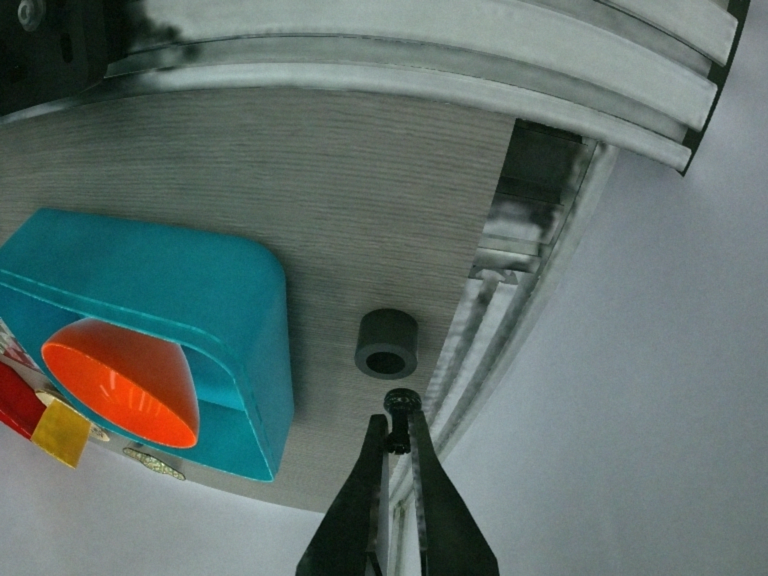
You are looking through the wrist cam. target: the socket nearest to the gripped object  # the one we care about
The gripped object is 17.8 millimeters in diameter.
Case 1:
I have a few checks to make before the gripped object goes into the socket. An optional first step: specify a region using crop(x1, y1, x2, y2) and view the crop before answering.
crop(290, 310, 470, 490)
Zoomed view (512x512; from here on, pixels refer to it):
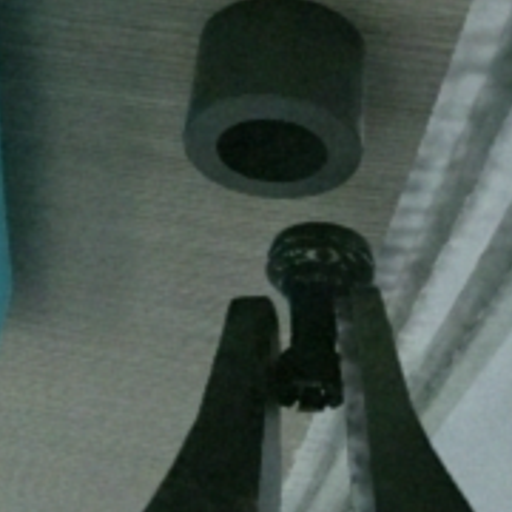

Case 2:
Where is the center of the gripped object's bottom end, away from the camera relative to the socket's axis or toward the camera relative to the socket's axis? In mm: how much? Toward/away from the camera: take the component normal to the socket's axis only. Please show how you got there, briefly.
Leading end at (321, 251), socket at (271, 152)
Gap along the axis ≈ 17.1 mm
Pushed straight in, it lands at (327, 165)
Its miss has a component of 8.5 px away from the camera
Scale that way ≈ 3.23 px/mm
Offset = 8.5 / 3.23 = 2.6 mm
=> 2.6 mm away

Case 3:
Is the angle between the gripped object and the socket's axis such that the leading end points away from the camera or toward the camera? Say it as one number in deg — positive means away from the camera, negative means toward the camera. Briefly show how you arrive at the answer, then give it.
If it were straight, the gripped object would be seen about 61° from end-on
It's seen about 55° from end-on
Its tail end leans 61 - 55 = 6° toward the camera, so its leading end points away from the camera
=> 6

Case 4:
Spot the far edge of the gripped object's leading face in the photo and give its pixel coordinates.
(318, 279)

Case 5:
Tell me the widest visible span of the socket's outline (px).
112

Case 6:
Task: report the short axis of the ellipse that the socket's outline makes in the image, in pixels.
63

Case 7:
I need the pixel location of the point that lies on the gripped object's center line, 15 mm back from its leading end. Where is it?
(314, 328)

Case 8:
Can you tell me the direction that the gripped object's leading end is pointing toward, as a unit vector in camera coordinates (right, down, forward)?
[0.11, -0.61, 0.79]

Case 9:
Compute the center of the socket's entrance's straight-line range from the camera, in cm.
17.8 cm

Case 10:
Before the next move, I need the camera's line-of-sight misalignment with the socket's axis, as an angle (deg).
56

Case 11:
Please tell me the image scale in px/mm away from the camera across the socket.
3.3

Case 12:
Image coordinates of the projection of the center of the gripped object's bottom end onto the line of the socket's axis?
(262, 238)
